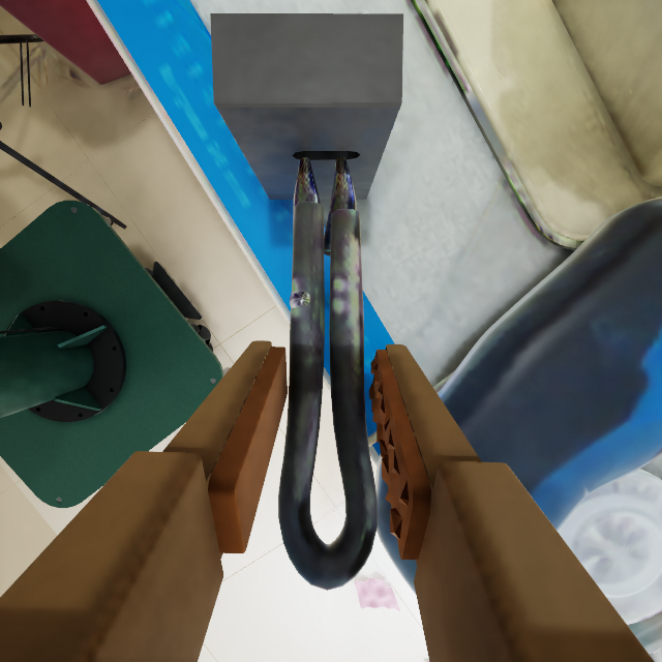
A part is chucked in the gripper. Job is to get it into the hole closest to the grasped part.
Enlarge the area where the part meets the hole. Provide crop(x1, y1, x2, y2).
crop(200, 130, 500, 430)
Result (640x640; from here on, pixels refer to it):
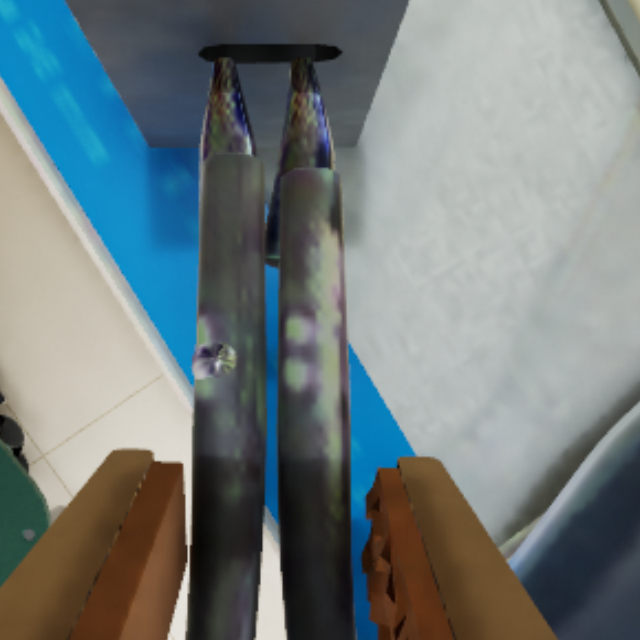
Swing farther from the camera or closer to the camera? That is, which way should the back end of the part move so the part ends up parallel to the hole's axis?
farther
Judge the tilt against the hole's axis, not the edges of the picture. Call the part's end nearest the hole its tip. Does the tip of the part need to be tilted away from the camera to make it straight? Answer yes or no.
no
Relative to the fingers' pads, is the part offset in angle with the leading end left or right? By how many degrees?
left, 2 degrees
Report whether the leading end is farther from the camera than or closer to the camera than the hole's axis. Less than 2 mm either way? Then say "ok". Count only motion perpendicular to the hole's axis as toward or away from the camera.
ok
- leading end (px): (263, 58)
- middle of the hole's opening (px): (269, 54)
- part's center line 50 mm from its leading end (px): (263, 443)
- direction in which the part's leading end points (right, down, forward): [-0.01, -0.97, 0.23]
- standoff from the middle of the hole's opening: 0.8 mm
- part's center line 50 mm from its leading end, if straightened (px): (266, 448)
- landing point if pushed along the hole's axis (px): (263, 52)
